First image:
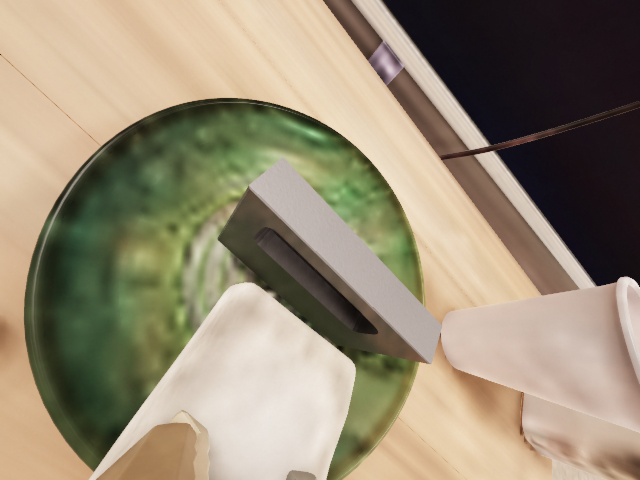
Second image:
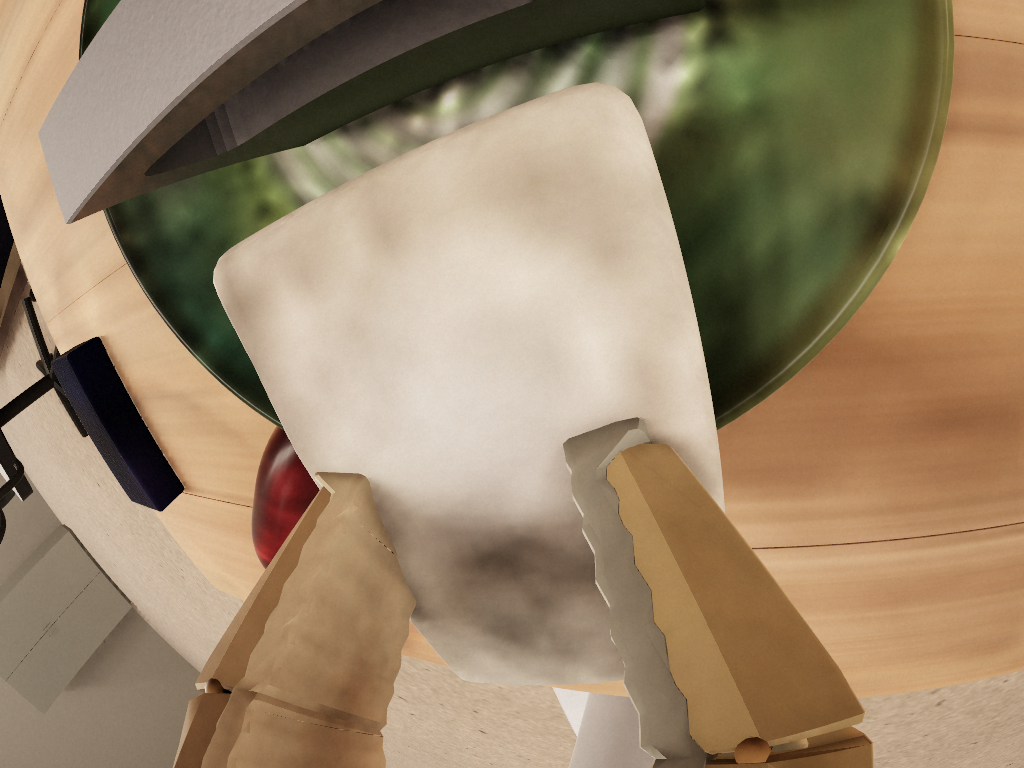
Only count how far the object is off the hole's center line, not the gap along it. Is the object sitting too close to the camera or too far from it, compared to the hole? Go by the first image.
Too far

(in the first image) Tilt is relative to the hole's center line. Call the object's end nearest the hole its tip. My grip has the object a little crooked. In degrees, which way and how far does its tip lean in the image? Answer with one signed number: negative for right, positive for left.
6.5°

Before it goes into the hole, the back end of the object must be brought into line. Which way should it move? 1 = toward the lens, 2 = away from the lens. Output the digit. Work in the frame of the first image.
2

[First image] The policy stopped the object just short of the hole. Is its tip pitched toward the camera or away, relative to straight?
Its tip is pitched away from the camera.

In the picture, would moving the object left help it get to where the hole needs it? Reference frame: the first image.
Yes

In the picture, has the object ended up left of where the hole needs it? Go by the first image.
No

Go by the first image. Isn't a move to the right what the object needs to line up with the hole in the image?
No
